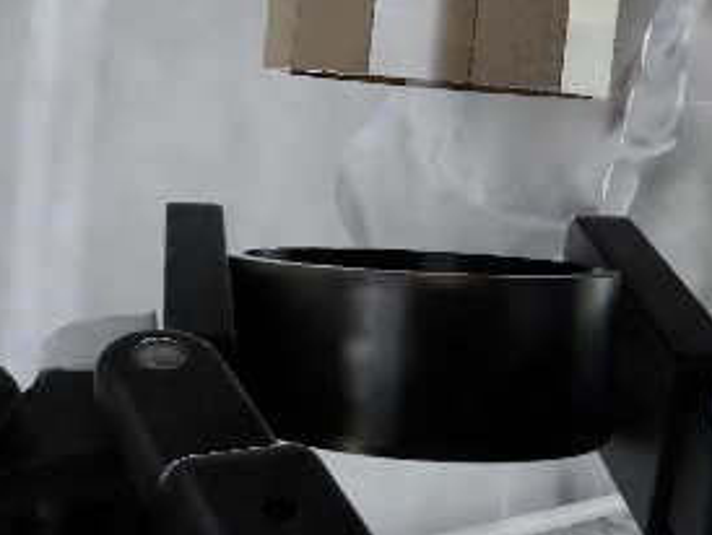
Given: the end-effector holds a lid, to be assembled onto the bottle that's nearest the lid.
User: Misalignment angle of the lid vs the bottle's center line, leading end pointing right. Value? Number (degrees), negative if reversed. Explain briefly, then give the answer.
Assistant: Leading end at (416, 260)
10 mm back along its center line: (413, 347)
If it were straight, that would be at (407, 346)
The difference has a component of 5.4 px right
At about 8.94 px/mm, that's 5.4 / 8.94 = 0.6 mm
Its back end leans asin(0.6 / 10) = 3° that way, so its leading end points left
Answer: -3
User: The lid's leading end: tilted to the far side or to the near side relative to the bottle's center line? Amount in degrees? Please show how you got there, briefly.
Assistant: If it were straight, the lid would be seen about 95° from end-on
It's seen about 93° from end-on
Its back end leans 95 - 93 = 2° to the near side, so its leading end points to the far side
Answer: Far side, 2°
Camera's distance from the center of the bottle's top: 15.8 cm
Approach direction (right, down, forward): [0.09, -1.00, -0.04]
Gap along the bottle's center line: 20.0 mm
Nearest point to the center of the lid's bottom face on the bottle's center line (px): (415, 259)
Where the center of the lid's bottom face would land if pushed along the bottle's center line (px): (433, 86)
